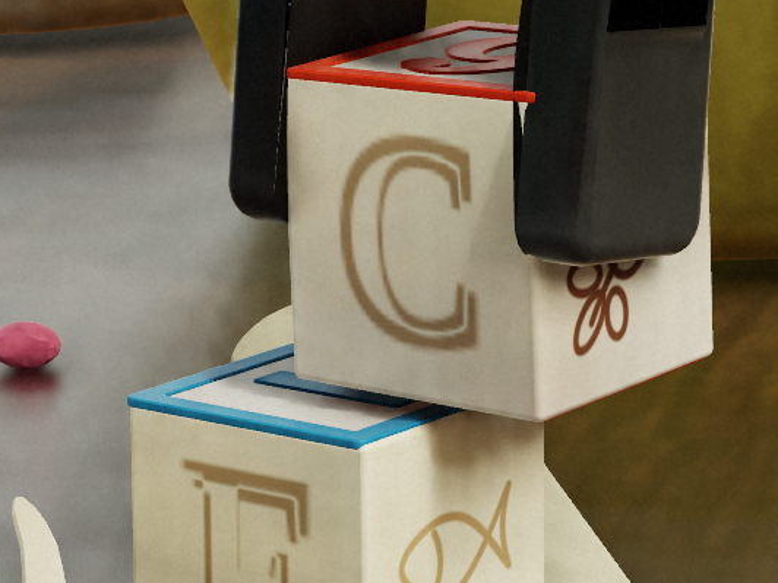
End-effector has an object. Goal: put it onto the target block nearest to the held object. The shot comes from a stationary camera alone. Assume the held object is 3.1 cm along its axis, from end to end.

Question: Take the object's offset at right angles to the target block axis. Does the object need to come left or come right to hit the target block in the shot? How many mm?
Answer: Left, 16.2 mm
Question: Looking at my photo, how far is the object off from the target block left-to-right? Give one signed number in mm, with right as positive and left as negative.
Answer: +16.2 mm
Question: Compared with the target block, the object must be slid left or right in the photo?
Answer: Left
